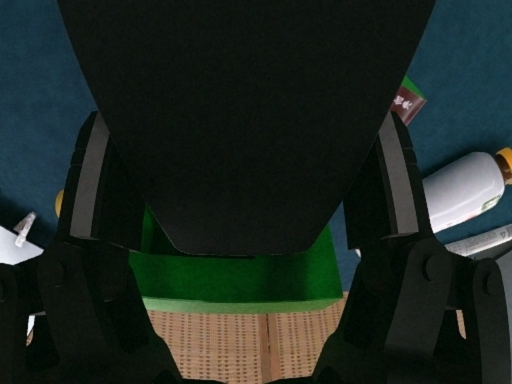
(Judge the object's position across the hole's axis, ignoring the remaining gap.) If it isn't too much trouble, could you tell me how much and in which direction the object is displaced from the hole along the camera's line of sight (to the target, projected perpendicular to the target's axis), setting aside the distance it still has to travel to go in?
0.8 mm toward the camera
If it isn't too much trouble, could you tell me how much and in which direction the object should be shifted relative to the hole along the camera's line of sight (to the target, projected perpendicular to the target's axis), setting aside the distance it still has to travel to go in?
0.8 mm away from the camera
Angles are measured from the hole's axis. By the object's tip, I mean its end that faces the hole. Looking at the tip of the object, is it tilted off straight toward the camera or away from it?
Away
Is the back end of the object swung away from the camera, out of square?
No
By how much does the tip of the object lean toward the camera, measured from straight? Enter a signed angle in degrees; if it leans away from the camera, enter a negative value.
-5°
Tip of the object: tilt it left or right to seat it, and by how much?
Left by 8°
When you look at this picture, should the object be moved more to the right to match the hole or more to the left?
left
